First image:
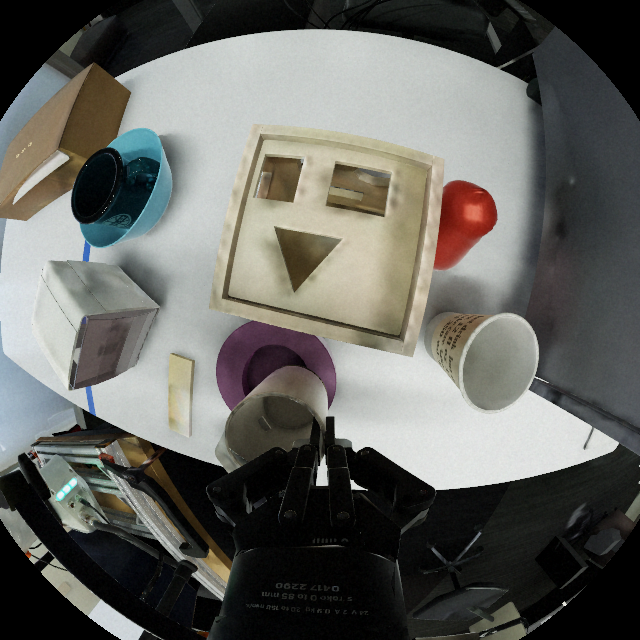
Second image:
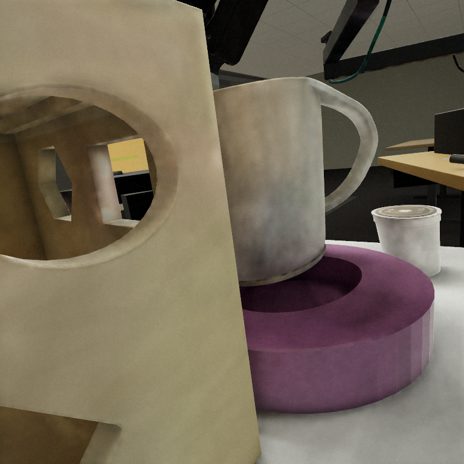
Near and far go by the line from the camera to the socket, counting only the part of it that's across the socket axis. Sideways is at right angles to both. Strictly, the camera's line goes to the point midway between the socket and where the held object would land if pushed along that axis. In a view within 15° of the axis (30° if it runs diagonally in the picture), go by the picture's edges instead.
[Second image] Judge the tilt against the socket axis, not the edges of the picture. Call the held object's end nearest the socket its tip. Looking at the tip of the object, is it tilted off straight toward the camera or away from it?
Away
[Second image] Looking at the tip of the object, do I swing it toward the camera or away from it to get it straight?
Toward
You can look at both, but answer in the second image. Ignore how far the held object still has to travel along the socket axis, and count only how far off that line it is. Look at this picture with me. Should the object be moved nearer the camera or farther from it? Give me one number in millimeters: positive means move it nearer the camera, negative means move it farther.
+27 mm
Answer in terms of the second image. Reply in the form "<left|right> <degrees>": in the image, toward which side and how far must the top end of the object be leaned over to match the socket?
right 2
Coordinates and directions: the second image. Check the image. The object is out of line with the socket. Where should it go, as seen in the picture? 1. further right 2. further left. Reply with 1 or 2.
1
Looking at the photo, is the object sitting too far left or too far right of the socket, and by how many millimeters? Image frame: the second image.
Too far left, 13 mm
